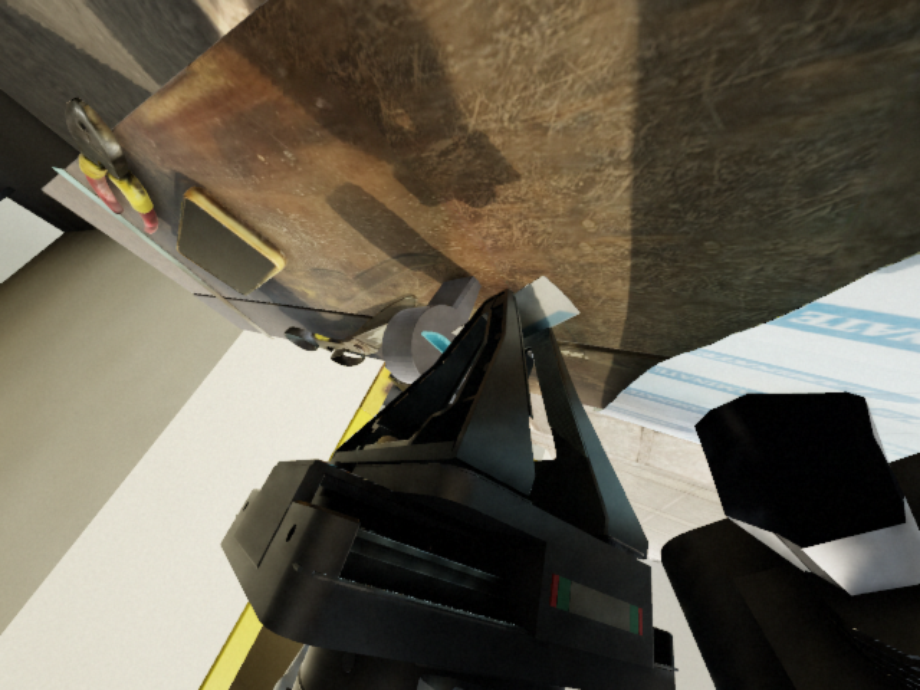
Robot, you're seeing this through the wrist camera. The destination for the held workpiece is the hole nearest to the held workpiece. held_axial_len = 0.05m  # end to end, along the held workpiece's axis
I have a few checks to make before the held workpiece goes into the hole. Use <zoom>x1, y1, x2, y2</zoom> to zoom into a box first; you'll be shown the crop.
<zoom>340, 240, 590, 490</zoom>
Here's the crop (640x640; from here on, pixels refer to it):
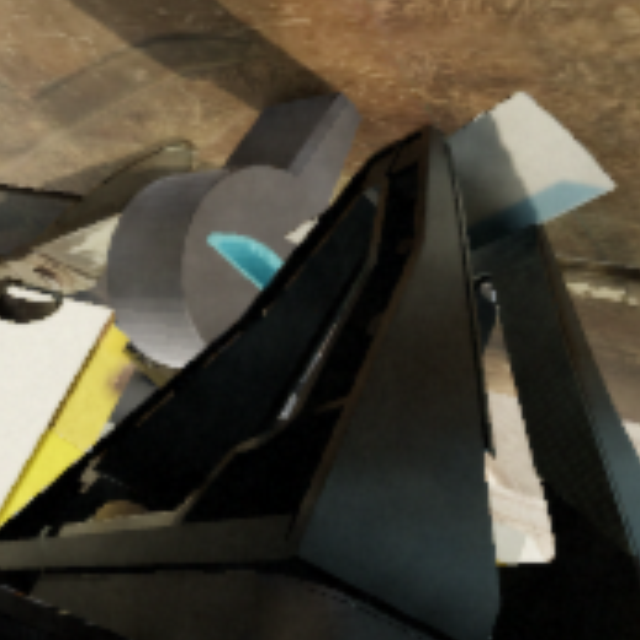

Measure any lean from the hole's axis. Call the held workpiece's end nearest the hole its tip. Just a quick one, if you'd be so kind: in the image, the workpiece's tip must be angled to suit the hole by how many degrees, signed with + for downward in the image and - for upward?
-21°

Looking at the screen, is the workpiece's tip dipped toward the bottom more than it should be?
Yes

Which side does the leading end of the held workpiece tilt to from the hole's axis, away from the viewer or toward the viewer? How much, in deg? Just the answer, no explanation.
0°

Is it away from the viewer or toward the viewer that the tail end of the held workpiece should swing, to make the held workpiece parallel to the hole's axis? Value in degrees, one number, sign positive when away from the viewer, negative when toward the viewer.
0
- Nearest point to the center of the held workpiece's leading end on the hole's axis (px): [365, 270]
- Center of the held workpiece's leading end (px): [332, 267]
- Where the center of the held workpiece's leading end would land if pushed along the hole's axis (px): [234, 268]
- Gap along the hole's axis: 27.6 mm
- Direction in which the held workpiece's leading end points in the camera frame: [-0.65, 0.37, 0.66]
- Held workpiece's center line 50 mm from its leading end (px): [570, 137]
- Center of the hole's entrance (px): [267, 270]

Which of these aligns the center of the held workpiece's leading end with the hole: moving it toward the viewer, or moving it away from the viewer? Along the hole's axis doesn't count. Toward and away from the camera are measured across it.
Away

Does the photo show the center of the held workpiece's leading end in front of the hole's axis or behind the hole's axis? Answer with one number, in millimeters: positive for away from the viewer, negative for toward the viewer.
-9.1
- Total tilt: 21°
